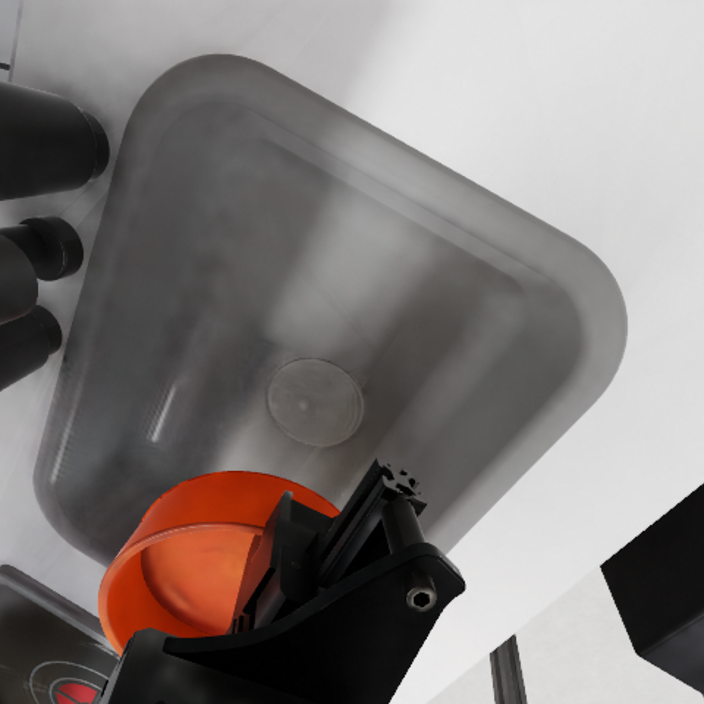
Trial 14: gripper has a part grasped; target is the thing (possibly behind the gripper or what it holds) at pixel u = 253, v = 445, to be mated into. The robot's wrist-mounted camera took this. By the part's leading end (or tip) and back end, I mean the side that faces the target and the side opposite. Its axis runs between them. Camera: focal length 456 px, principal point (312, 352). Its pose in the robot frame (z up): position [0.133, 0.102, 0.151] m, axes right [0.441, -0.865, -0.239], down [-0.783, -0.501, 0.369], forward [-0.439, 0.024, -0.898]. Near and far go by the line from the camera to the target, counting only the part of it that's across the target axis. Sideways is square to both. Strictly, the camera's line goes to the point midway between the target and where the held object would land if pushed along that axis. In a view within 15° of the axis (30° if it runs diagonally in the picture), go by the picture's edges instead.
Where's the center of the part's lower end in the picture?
(246, 563)
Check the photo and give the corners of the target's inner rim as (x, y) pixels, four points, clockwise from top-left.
(166, 53), (637, 320), (305, 678), (36, 517)
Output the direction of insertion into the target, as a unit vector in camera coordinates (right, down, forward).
[0.24, -0.37, 0.90]
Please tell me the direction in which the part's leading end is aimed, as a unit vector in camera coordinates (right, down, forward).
[0.02, -0.41, 0.91]
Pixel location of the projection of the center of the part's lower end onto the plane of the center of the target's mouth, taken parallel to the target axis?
(267, 517)
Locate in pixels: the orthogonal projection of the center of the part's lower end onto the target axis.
(228, 485)
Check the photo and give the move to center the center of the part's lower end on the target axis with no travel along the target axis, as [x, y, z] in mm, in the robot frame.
[29.5, 20.2, 0.0]
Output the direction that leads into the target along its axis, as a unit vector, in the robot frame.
[0.00, 0.00, -1.00]
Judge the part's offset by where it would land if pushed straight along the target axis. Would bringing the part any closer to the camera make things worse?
No
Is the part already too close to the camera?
No
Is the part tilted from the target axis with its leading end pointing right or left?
left
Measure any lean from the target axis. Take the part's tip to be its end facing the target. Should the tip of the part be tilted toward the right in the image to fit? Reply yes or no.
yes
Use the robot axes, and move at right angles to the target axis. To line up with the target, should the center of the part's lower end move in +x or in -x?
+x
